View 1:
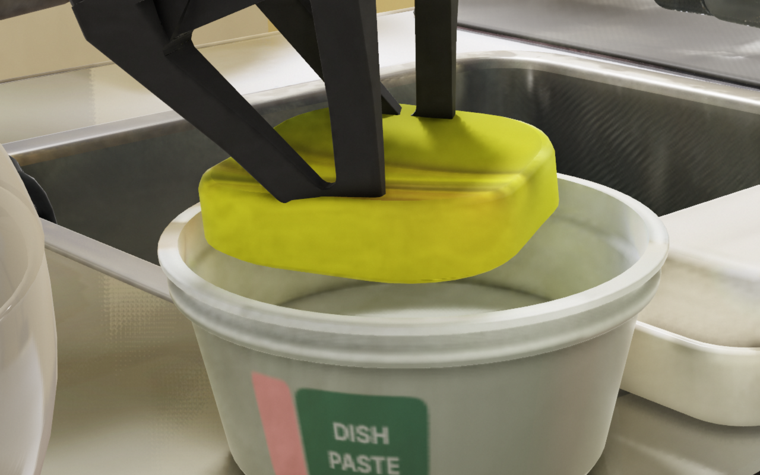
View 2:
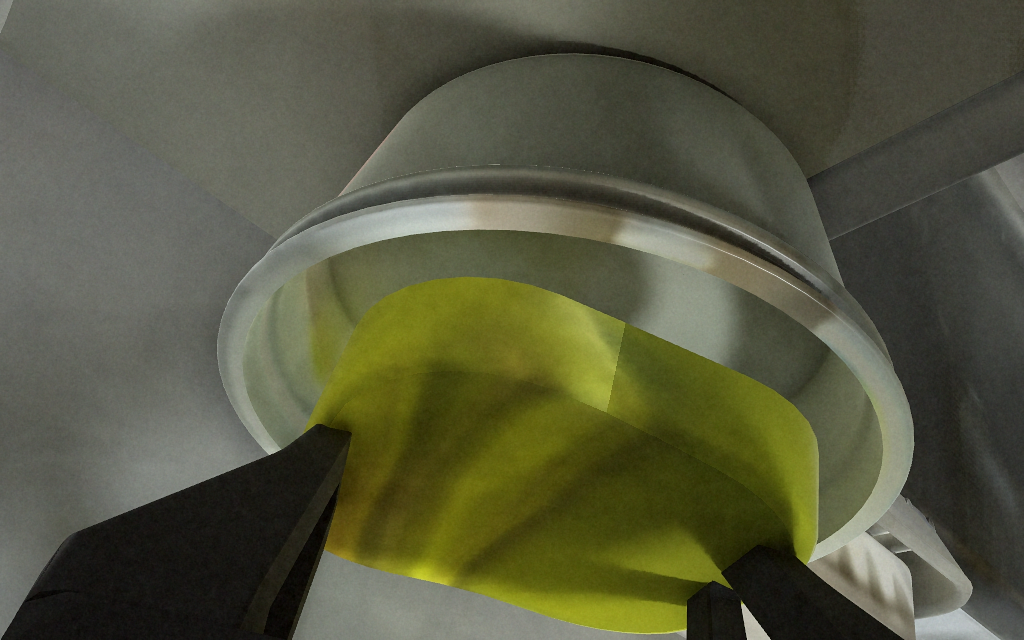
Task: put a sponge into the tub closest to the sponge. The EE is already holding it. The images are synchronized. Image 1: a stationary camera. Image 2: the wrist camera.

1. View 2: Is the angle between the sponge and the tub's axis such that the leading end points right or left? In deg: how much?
1° right
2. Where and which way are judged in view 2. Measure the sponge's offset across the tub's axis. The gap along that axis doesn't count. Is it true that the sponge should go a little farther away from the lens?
Yes
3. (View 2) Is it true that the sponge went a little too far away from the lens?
No
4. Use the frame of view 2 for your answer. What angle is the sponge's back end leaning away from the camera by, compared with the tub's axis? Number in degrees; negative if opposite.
-1
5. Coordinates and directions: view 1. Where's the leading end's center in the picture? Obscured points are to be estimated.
(389, 224)
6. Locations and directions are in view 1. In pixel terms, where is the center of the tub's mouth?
(413, 232)
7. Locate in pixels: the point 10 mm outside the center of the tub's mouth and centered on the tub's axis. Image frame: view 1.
(413, 195)
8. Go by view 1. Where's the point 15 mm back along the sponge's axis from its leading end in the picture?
(387, 167)
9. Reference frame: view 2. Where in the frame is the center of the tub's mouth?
(550, 445)
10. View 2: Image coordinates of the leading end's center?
(548, 439)
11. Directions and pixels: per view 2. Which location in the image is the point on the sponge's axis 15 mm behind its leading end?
(536, 512)
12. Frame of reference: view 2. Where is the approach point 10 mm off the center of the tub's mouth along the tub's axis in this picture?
(543, 492)
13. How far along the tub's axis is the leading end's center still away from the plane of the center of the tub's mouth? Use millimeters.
2 mm
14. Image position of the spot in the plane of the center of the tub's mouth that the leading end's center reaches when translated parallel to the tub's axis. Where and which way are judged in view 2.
(549, 428)
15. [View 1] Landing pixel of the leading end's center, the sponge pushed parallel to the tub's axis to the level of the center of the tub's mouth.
(389, 233)
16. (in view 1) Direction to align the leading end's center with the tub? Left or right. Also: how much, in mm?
6 mm right
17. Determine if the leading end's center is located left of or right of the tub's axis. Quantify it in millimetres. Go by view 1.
6 mm left
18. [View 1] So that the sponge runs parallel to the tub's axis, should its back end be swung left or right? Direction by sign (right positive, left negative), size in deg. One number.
1
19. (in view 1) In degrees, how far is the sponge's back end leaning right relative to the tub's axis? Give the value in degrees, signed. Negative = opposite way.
-1
